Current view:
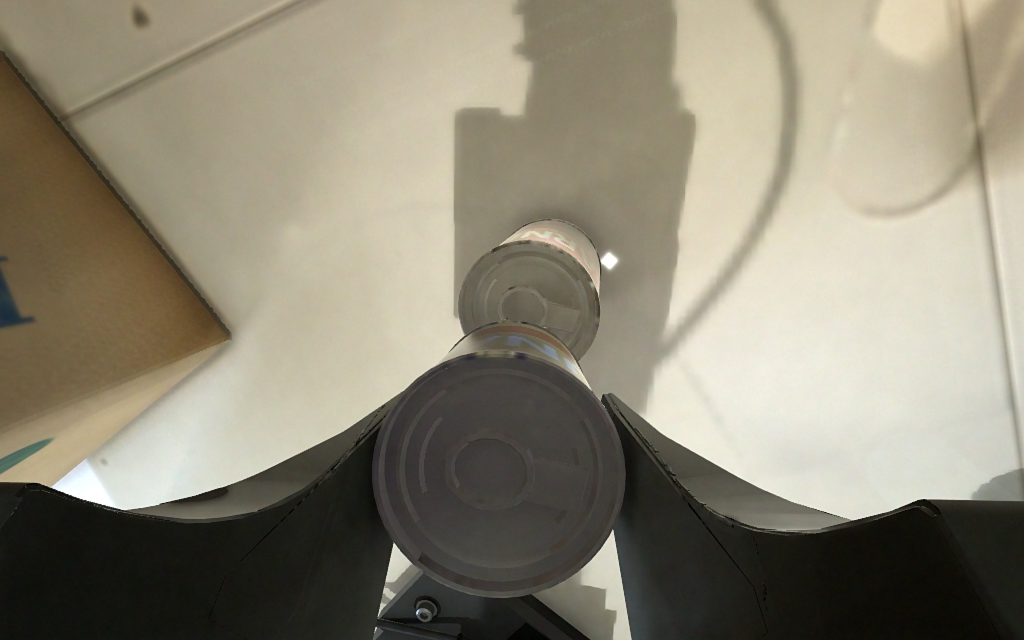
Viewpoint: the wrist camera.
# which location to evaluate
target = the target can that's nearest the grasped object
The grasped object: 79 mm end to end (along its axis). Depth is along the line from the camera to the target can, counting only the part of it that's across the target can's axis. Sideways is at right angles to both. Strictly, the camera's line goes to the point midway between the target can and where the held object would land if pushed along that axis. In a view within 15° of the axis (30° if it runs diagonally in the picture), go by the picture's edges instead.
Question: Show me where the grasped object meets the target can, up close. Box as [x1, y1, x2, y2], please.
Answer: [210, 140, 710, 640]
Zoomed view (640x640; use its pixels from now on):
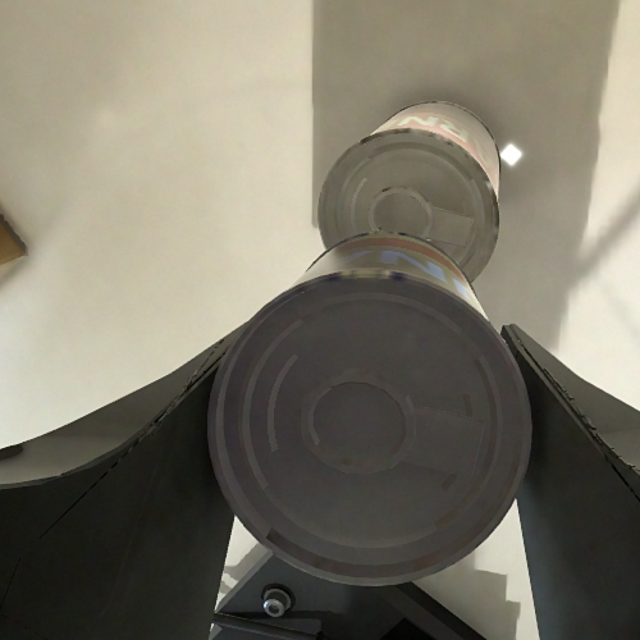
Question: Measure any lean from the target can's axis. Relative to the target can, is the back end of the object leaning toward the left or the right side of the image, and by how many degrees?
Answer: Toward the right side, 2 degrees
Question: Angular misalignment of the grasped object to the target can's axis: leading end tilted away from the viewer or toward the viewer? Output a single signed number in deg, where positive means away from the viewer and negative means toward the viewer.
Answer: +14
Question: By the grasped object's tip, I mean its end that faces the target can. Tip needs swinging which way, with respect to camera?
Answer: Toward the camera.
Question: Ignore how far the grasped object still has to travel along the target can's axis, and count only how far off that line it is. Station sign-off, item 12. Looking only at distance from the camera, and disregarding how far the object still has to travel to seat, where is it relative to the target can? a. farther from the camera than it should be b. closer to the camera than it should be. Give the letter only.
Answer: a
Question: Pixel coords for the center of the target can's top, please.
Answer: (406, 220)
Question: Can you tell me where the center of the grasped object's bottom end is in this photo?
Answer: (385, 325)
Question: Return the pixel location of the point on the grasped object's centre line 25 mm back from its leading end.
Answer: (381, 347)
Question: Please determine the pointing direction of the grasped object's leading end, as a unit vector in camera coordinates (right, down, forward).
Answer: [0.03, -0.08, 1.00]
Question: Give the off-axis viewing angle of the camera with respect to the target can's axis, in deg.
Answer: 17°
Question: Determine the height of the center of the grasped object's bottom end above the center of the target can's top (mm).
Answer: 16.0 mm
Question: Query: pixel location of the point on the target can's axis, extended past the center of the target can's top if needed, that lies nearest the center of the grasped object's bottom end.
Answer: (398, 236)
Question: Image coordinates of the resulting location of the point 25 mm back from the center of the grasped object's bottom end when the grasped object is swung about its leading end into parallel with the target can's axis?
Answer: (368, 367)
